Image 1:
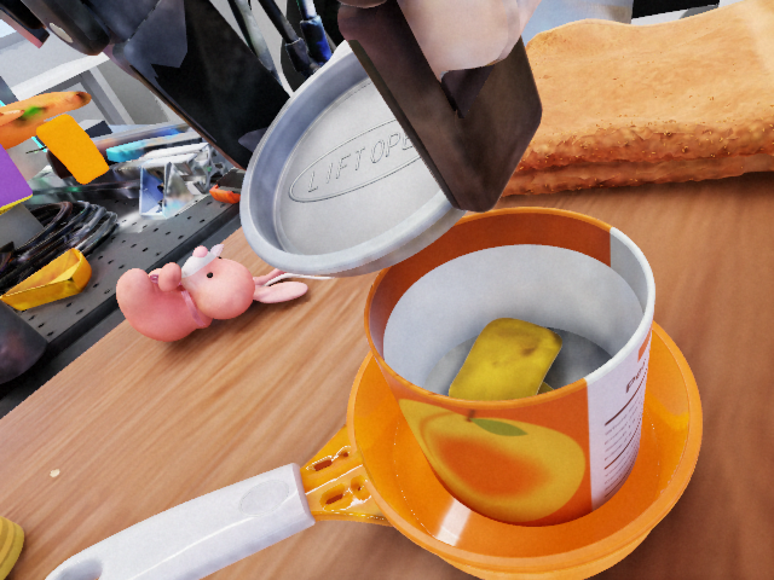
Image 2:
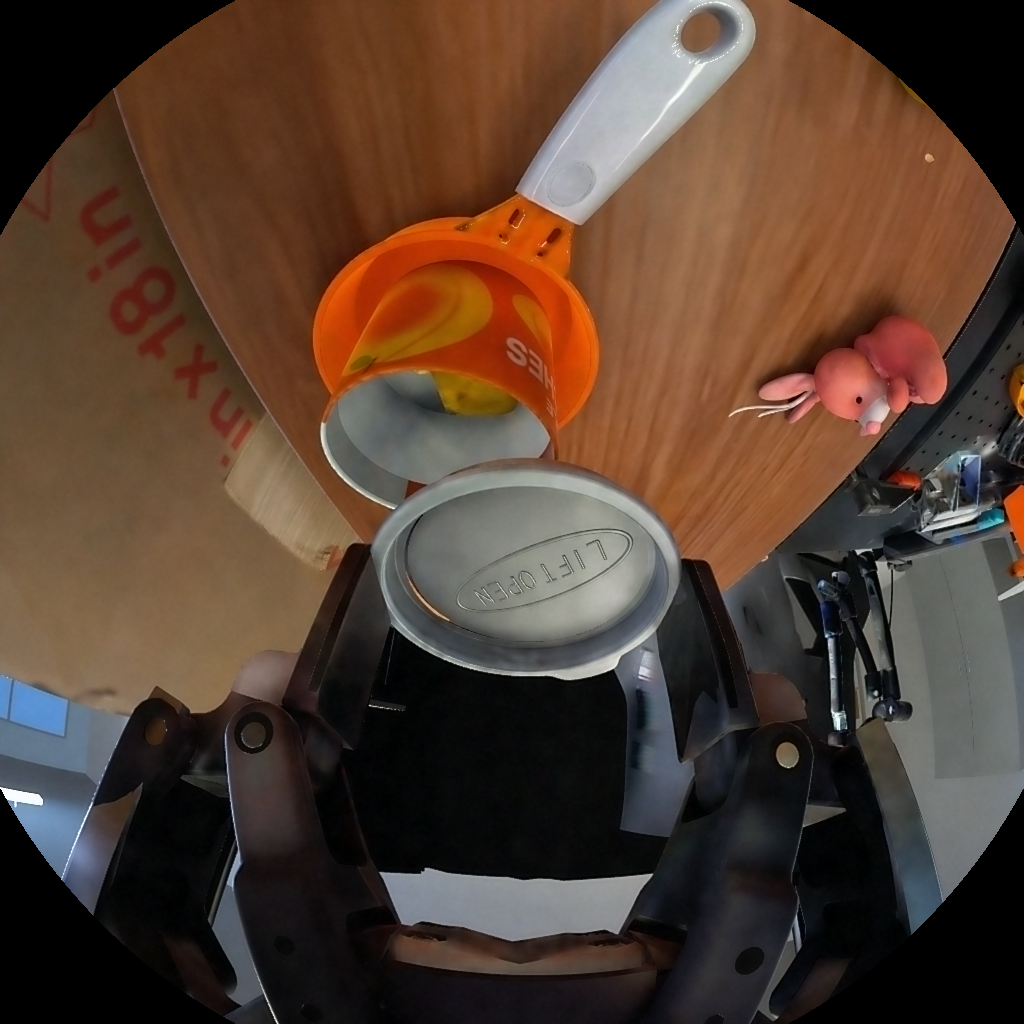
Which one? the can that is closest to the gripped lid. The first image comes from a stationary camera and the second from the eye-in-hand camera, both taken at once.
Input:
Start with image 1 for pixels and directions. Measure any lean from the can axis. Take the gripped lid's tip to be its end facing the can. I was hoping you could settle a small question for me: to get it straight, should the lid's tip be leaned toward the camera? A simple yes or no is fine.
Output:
Yes

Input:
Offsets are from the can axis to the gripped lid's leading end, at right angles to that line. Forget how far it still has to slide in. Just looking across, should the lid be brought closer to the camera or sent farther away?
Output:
closer

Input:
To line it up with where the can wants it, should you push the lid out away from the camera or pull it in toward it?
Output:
Pull in

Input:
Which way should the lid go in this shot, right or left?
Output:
It should go right.

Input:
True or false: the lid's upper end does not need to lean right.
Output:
false

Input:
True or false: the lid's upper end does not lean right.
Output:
true

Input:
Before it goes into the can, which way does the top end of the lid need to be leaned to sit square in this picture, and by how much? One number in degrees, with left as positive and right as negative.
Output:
-13°
